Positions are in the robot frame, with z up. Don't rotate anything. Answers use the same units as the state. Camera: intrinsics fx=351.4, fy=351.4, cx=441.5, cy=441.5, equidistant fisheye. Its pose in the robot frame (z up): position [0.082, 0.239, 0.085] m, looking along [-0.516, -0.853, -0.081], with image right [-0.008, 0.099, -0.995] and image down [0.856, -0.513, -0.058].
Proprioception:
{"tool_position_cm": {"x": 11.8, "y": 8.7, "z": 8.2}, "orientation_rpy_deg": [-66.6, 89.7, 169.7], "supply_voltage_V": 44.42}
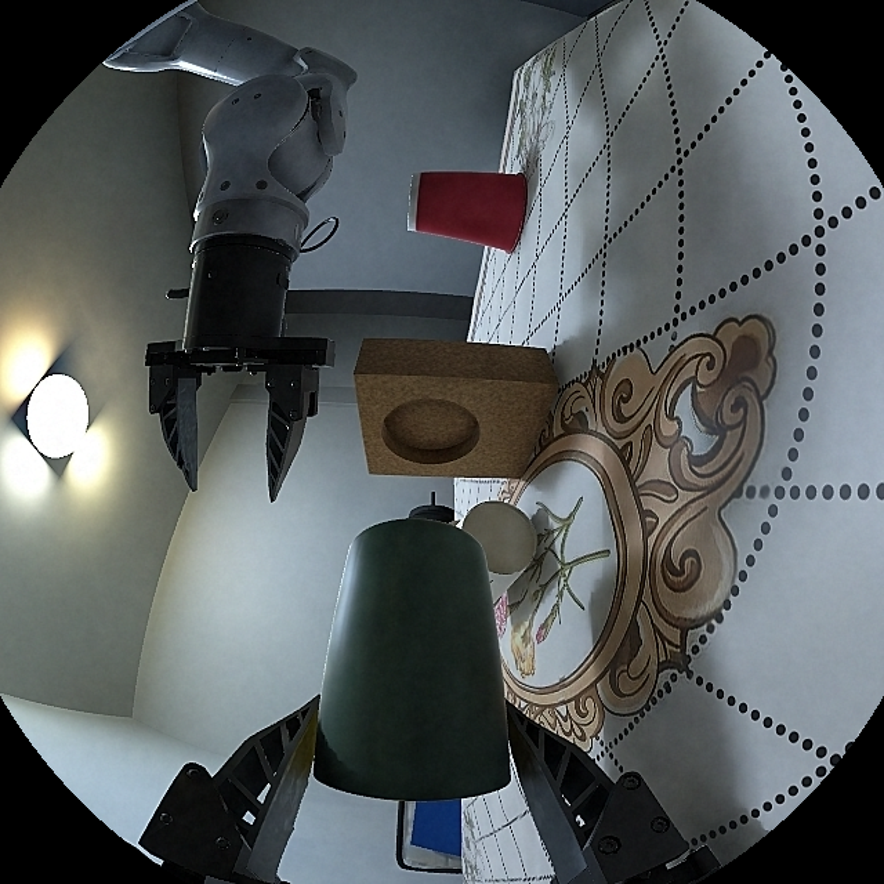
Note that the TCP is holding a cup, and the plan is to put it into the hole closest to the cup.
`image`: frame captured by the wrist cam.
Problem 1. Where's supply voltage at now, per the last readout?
44.42 V
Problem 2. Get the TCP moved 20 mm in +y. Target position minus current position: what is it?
{"x": 0.0, "y": 2.0, "z": 0.0}
